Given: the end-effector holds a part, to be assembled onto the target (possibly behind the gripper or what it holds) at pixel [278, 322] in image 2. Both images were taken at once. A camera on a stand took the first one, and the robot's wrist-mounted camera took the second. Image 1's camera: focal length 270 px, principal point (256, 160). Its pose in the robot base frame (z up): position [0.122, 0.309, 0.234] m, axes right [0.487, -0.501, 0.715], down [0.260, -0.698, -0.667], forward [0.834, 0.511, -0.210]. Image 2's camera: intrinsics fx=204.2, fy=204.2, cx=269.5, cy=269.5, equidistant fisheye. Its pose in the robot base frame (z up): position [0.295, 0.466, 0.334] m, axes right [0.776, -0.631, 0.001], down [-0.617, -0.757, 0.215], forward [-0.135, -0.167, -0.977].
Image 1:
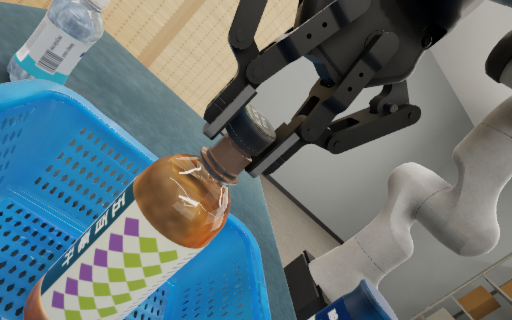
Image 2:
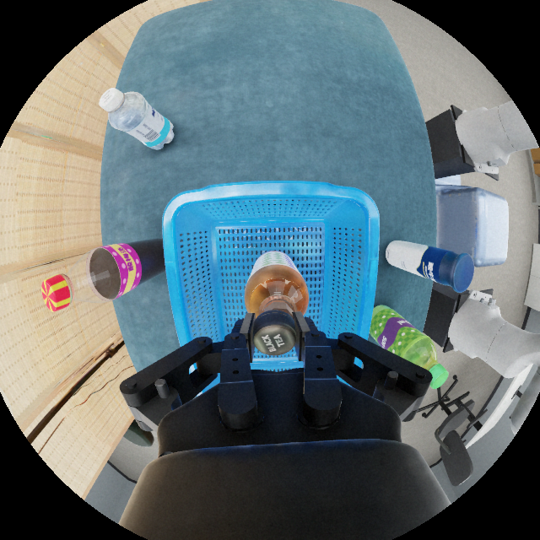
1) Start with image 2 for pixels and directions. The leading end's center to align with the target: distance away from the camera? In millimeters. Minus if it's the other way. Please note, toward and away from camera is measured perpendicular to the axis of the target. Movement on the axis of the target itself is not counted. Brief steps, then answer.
Image 2: leading end at (274, 326), target at (278, 322)
Image 1: leading end at (241, 136), target at (239, 146)
Let g be the gap along the axis, d the offset away from image 2's camera, and s the offset to the right in image 2
s ≈ -3.6 mm
In image 2 it looks 2.6 mm out along the axis: 0.46 g + 0.89 d + 0.02 s = 2.6
In image 1 it looks 5.4 mm out along the axis: 0.98 g - 0.21 d + 0.07 s = 5.4
Solving: g = 5.8 mm, d = 0.0 mm
Answer: 0.0
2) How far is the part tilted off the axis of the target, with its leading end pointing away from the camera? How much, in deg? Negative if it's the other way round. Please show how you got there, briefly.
If it were straight, the part would be seen about 28° from end-on
It's seen about 39° from end-on
Its rear end leans 39 - 28 = 11° farther from the camera, so its leading end points closer to the camera
Answer: -11
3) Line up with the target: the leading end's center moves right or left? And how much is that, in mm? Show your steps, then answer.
Leading end at (274, 326), target at (278, 322)
Gap along the axis ≈ 5.8 mm
Pushed straight on, it lands at (274, 323)
Its miss has a component of 4.8 px left
Scale that way ≈ 1.34 px/mm
Offset = 4.8 / 1.34 = 3.6 mm
Answer: right, 3.6 mm
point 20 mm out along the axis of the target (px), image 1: (262, 124)
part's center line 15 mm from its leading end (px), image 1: (259, 121)
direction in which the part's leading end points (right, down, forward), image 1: [-0.72, 0.58, 0.37]
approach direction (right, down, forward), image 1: [-0.72, 0.67, 0.21]
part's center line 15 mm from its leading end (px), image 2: (274, 340)
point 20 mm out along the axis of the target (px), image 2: (280, 336)
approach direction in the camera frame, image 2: [0.00, -0.21, 0.98]
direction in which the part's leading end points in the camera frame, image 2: [-0.01, -0.39, 0.92]
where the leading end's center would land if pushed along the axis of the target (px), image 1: (235, 143)
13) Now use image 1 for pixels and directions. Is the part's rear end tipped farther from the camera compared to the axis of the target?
no
